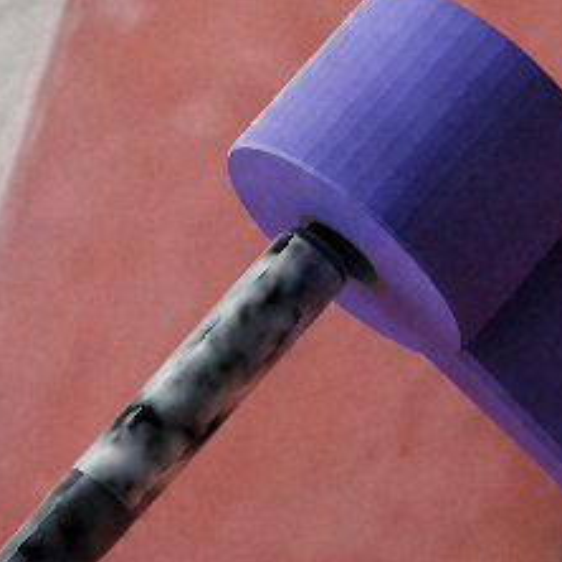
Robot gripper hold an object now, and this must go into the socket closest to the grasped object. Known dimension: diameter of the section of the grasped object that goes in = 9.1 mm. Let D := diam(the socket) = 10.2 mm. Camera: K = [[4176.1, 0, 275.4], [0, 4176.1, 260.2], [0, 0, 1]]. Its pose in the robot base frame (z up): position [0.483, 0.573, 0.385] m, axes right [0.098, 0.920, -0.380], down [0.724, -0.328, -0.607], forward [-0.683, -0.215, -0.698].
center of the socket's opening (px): (342, 253)
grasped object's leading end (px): (320, 250)
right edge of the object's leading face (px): (351, 277)
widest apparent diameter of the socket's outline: 91 px
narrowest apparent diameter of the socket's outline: 26 px
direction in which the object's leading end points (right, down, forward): [0.64, -0.71, 0.29]
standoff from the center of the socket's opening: 1.2 mm
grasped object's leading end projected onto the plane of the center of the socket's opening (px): (327, 242)

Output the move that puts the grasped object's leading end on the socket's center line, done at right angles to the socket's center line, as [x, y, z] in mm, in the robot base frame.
[1.5, 1.3, -0.8]

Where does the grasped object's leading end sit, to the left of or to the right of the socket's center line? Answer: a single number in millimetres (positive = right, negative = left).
-2.1

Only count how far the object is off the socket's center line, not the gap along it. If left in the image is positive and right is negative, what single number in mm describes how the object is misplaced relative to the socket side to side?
+2.1 mm

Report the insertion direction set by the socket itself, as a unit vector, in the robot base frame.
[-0.65, 0.76, 0.00]

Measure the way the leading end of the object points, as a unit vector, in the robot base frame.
[-0.65, 0.76, -0.01]
